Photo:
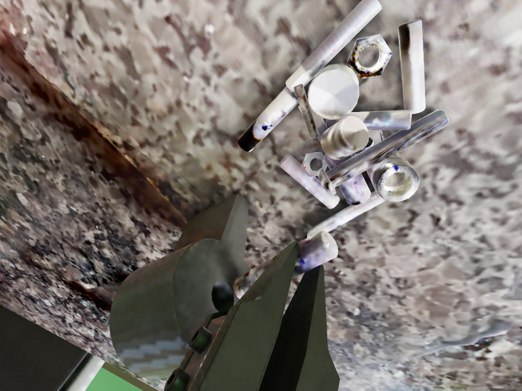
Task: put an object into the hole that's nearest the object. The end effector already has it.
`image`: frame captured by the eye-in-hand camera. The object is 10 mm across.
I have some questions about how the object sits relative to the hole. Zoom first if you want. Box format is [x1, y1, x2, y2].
[190, 230, 290, 330]
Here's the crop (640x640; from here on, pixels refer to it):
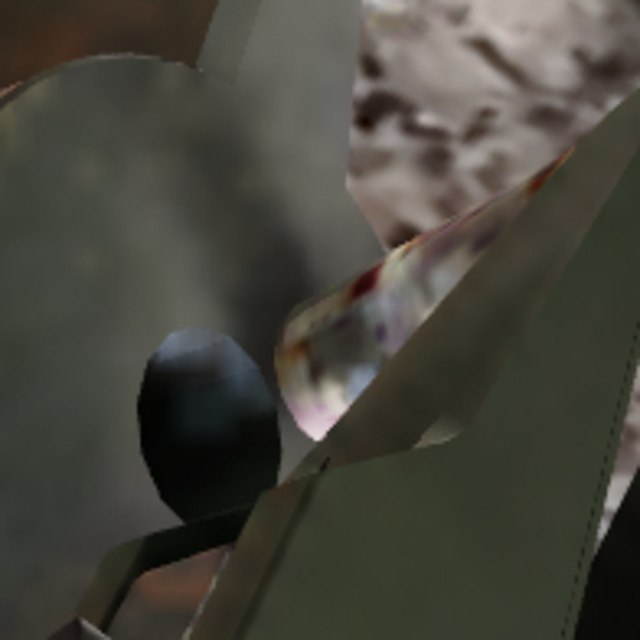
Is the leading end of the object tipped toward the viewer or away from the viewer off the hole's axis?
Away
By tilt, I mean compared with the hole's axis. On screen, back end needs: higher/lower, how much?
Lower, 7.0°
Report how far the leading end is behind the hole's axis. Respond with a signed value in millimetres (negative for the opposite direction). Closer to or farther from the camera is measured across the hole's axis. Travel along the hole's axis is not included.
10
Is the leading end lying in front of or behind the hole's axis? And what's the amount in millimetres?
Behind, 10 mm
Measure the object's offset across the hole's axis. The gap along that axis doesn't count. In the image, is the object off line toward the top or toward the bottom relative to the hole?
Toward the top
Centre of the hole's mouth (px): (212, 429)
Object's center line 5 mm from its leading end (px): (379, 352)
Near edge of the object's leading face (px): (272, 397)
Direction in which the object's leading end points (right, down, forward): [-0.69, 0.51, 0.52]
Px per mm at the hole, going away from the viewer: 11.5
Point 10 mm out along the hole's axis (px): (339, 390)
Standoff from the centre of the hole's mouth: 2 mm
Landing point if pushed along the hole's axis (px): (308, 385)
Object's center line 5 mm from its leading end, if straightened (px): (387, 360)
